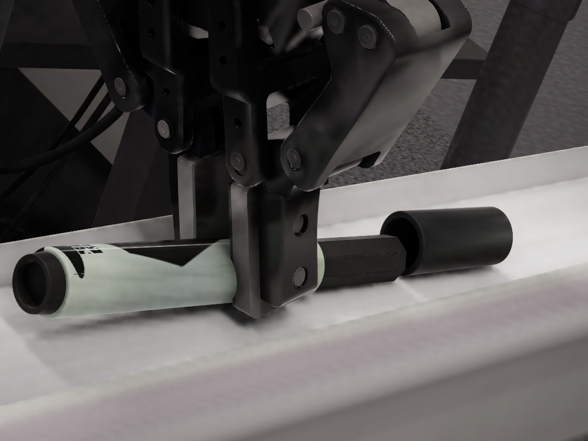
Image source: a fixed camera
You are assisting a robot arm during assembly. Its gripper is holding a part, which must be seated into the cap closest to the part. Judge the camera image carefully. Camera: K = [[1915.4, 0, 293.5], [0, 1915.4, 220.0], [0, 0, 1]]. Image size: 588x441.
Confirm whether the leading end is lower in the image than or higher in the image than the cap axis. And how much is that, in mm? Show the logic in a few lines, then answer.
Leading end at x=388, y=257, cap at x=400, y=243
Gap along the axis ≈ 4.2 mm
Pushed straight in, it lands at x=399, y=256
Its miss has a component of 13.2 px toward the bottom of the picture
Scale that way ≈ 3.45 px/mm
Offset = 13.2 / 3.45 = 3.8 mm
=> 3.8 mm lower

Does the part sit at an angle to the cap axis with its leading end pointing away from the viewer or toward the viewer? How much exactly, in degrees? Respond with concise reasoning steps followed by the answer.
Leading end at x=388, y=257
50 mm back along its center line: x=268, y=266
If it were straight, that would be at x=255, y=270
The difference has a component of 12.1 px toward the viewer
At about 2.37 px/mm, that's 12.1 / 2.37 = 5.1 mm
Its back end leans asin(5.1 / 50) = 6° that way, so its leading end points away from the viewer
=> 6 deg away

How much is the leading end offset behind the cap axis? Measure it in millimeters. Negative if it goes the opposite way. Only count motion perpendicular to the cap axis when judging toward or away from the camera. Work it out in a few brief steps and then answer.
Leading end at x=388, y=257, cap at x=400, y=243
Gap along the axis ≈ 4.2 mm
Pushed straight in, it lands at x=399, y=256
Its miss has a component of 2.6 px away from the viewer
Scale that way ≈ 2.4 px/mm
Offset = 2.6 / 2.4 = 1.1 mm
=> 1.1

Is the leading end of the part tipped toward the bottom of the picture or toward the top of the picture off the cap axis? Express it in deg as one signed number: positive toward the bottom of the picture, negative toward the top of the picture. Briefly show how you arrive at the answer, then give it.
Leading end at x=388, y=257
50 mm back along its center line: x=268, y=266
If it were straight, that would be at x=255, y=270
The difference has a component of 2.4 px toward the top of the picture
At about 3.7 px/mm, that's 2.4 / 3.7 = 0.6 mm
Its back end leans asin(0.6 / 50) = 1° that way, so its leading end points toward the bottom of the picture
=> 1

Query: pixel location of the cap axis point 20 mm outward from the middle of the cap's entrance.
x=349, y=247

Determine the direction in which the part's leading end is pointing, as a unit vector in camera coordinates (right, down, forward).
[0.68, -0.03, 0.73]
